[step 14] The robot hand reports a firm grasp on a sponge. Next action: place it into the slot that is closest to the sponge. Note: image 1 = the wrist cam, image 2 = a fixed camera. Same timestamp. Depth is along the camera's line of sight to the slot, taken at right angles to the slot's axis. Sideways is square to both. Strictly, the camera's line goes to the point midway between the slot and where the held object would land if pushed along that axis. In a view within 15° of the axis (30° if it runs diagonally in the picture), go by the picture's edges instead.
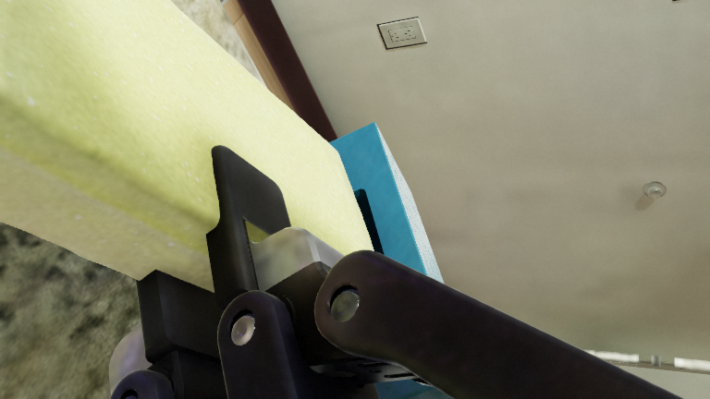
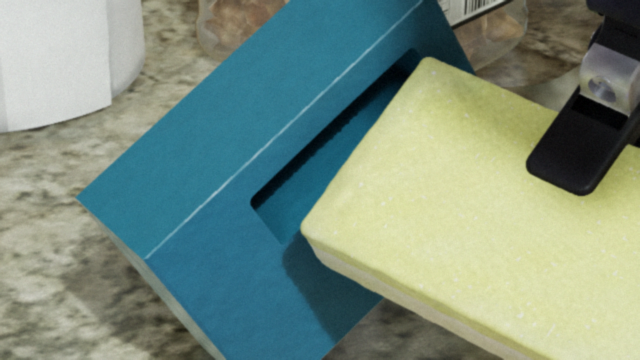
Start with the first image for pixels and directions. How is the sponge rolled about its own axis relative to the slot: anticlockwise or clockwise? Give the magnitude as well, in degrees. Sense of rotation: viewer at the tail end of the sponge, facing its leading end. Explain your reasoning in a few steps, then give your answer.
Across its leading end, its midline runs from (311, 266) to (369, 231)
Matched to the slot, that would run from (311, 266) to (369, 232)
So it's rolled about 0°
Answer: 0 degrees
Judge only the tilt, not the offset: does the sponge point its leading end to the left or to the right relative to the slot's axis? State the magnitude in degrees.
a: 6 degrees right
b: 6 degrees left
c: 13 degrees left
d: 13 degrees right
d
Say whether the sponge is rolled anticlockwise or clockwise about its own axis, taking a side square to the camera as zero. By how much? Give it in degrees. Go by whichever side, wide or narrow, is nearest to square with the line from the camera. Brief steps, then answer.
Across its leading end, its midline runs from (311, 266) to (369, 231)
Square to the camera, that would run from (319, 279) to (360, 220)
So it's rolled about 31° clockwise
Answer: 31 degrees clockwise
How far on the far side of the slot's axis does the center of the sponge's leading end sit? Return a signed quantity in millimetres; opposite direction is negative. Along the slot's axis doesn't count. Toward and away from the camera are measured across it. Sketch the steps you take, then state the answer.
The first image: leading end at (340, 249), slot at (350, 271)
The second image: leading end at (370, 156), slot at (347, 145)
Let g be the gap along the axis, d the offset away from the first image's camera, and s the offset to the right in the first image
s ≈ 1.1 mm
In the first image it looks 7.0 mm out along the axis: 0.7 g + 0.71 d = 7.0
In the second image it looks -1.4 mm across the axis (down is positive): 1.0 d = -1.4
Solving: g = 11.4 mm, d = -1.4 mm
Answer: -1.4
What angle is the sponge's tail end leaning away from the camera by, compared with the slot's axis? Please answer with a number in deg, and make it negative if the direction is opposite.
-9
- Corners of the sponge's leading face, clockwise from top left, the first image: (289, 186), (341, 152), (405, 330), (338, 366)
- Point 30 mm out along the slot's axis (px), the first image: (308, 209)
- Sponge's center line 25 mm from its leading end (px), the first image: (291, 215)
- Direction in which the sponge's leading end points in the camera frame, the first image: [0.51, 0.42, 0.75]
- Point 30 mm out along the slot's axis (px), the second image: (407, 187)
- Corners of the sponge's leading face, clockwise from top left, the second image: (423, 51), (440, 92), (316, 260), (294, 224)
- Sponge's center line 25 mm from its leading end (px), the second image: (437, 187)
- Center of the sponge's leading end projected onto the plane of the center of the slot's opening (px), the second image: (347, 140)
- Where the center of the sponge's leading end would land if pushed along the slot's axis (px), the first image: (355, 271)
